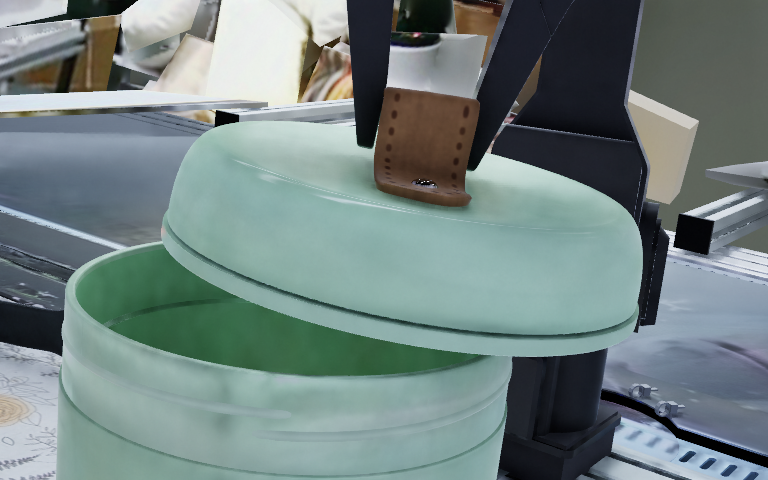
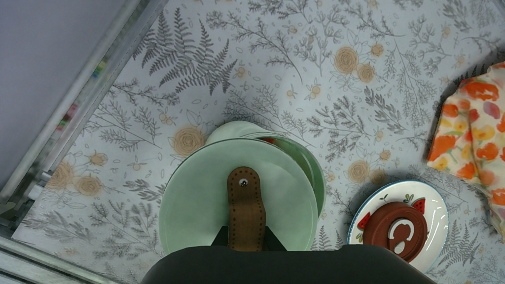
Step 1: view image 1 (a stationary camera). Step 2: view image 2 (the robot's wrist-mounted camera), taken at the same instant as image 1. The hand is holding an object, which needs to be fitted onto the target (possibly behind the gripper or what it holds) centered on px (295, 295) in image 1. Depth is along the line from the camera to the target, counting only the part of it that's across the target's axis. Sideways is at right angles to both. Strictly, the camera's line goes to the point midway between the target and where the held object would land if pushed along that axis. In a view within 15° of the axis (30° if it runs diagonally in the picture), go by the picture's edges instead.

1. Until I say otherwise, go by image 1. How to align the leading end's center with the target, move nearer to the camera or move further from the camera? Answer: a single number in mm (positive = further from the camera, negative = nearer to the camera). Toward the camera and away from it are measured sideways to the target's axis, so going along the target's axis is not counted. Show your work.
Image 1: leading end at (399, 268), target at (295, 295)
Image 2: leading end at (239, 211), target at (267, 199)
Let g be the gap along the axis, d the offset away from image 1's camera, and s the offset to the right in image 1
s ≈ 23.8 mm
In image 1 it looks 8.6 mm out along the axis: 0.95 g + 0.3 d - 0.01 s = 8.6
In image 2 it looks -4.7 mm out along the axis: 0.47 g + 0.74 d - 0.47 s = -4.7
Solving: g = 8.2 mm, d = 3.6 mm
Final answer: -3.6
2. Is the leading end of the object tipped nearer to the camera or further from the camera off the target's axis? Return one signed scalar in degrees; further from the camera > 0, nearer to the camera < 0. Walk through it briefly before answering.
If it were straight, the object would be seen about 74° from end-on
It's seen about 75° from end-on
Its back end leans 75 - 74 = 1° further from the camera, so its leading end points nearer to the camera
Final answer: -1
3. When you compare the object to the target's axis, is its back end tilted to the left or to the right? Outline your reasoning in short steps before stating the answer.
Leading end at (399, 268)
30 mm back along its center line: (424, 144)
If it were straight, that would be at (413, 143)
The difference has a component of 10.2 px to the right
At about 4.34 px/mm, that's 10.2 / 4.34 = 2.4 mm
Its back end leans asin(2.4 / 30) = 5° that way, so its leading end points to the left
Final answer: right
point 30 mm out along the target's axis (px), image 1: (306, 170)
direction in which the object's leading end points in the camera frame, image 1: [-0.19, 0.95, 0.23]
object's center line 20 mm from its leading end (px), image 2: (241, 225)
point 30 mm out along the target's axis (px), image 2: (279, 218)
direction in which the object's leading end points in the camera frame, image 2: [-0.12, -0.17, 0.98]
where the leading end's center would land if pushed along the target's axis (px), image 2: (238, 206)
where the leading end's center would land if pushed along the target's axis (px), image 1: (395, 301)
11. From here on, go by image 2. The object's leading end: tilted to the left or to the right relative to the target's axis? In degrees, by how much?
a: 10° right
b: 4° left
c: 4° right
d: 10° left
c
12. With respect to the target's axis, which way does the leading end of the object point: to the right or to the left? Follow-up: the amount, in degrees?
4° right
